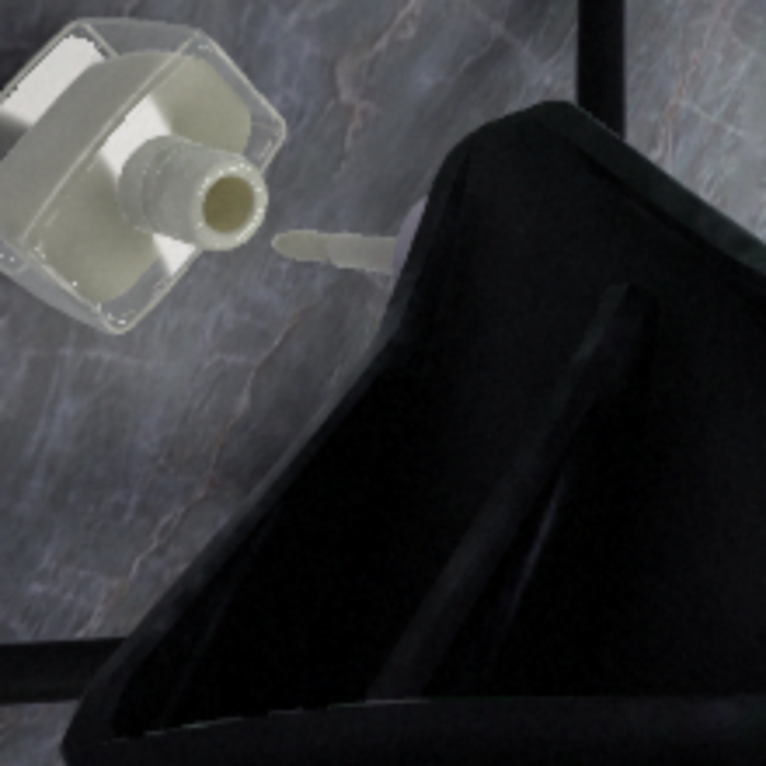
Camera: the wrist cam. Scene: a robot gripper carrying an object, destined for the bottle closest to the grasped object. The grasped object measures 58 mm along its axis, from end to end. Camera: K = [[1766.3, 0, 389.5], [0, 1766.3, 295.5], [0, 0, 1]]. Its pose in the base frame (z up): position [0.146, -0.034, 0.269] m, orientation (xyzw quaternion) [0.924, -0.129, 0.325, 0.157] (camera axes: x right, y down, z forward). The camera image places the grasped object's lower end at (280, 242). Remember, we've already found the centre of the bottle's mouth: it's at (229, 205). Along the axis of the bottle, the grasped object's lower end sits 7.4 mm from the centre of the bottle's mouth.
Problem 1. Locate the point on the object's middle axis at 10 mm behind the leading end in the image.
(338, 249)
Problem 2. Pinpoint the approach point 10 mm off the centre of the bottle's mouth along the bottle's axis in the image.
(281, 220)
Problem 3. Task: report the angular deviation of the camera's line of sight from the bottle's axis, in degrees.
37
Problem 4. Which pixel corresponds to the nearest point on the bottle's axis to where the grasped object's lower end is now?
(267, 216)
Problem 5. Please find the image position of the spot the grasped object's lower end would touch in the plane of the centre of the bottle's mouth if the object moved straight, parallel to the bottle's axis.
(242, 230)
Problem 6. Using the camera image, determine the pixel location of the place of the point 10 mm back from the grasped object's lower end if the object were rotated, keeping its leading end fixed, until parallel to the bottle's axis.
(335, 259)
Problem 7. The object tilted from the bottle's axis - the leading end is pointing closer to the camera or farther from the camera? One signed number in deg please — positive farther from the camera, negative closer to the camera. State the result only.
0
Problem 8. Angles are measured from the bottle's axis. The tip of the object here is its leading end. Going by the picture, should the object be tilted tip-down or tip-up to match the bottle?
tip-up
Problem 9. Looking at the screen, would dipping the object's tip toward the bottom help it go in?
No
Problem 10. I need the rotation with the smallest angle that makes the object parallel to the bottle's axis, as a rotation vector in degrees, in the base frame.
[5, -4, 0]
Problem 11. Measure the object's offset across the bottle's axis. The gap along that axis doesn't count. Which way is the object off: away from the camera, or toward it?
away
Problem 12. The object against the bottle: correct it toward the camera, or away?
toward the camera
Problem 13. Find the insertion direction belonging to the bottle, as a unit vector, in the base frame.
[0.00, 0.00, -1.00]
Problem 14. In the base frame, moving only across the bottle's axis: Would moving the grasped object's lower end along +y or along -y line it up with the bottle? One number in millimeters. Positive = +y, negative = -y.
3.5
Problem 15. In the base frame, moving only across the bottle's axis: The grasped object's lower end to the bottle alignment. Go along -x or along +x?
-x
